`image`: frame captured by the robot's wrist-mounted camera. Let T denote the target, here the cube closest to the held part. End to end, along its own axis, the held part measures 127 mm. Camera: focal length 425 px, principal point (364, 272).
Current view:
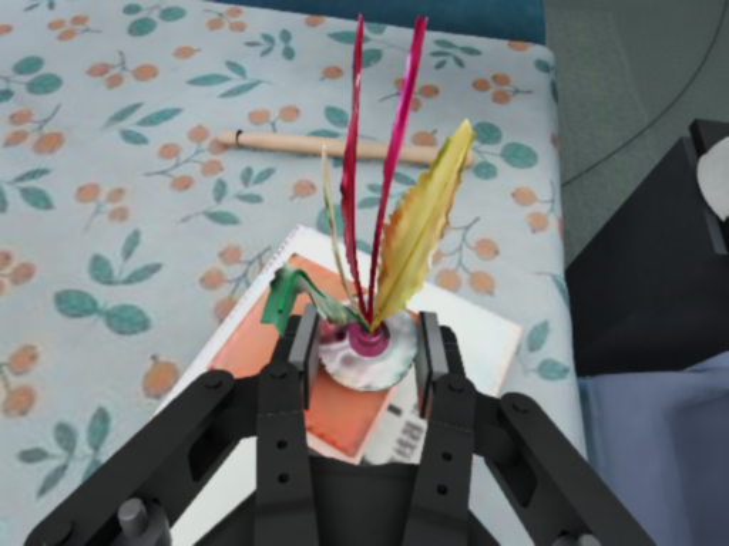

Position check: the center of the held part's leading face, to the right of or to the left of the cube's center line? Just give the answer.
Right
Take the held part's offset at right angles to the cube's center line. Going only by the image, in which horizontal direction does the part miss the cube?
Rightward
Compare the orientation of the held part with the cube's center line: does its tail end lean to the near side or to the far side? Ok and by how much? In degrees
2 degrees to the near side
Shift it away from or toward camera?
Away
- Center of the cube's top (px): (319, 341)
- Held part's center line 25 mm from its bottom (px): (372, 325)
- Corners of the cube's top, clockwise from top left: (293, 250), (427, 317), (353, 459), (203, 368)
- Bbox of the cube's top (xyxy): [203, 250, 427, 459]
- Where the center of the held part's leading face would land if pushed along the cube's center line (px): (369, 350)
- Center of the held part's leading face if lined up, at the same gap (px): (318, 336)
